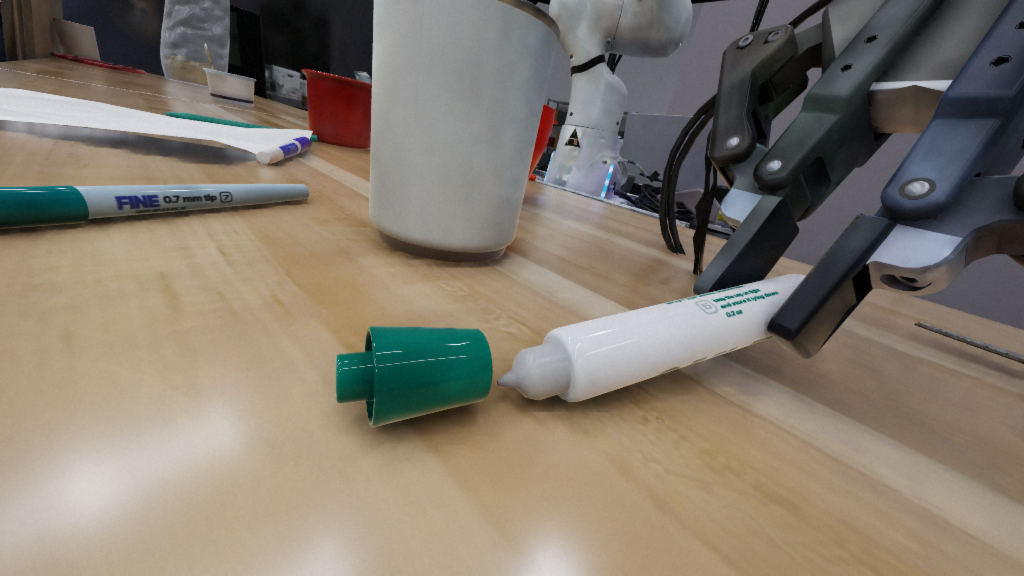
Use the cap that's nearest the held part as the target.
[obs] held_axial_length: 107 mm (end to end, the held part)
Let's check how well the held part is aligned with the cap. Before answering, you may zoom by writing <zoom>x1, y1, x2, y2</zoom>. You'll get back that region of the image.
<zoom>420, 270, 660, 510</zoom>
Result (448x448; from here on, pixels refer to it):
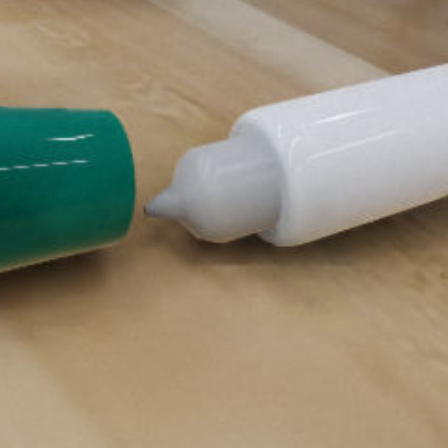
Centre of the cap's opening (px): x=109, y=175
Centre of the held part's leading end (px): x=145, y=211
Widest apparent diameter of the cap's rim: 122 px
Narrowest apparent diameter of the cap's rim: 44 px
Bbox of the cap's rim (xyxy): [88, 115, 133, 237]
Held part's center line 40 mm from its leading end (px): x=410, y=137
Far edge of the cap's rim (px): x=88, y=179
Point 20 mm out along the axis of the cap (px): x=254, y=159
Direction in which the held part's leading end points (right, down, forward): [-0.91, 0.16, -0.38]
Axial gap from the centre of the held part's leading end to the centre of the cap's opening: 5 mm
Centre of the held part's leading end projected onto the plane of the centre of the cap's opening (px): x=109, y=216
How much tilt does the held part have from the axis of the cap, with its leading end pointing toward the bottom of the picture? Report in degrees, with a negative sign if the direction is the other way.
8
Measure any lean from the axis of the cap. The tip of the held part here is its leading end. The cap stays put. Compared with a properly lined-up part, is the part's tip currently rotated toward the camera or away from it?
The tip is rotated 7° away from the camera.
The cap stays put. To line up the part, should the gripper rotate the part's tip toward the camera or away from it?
Rotate the tip 7° toward the camera.
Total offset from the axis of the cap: 5 mm
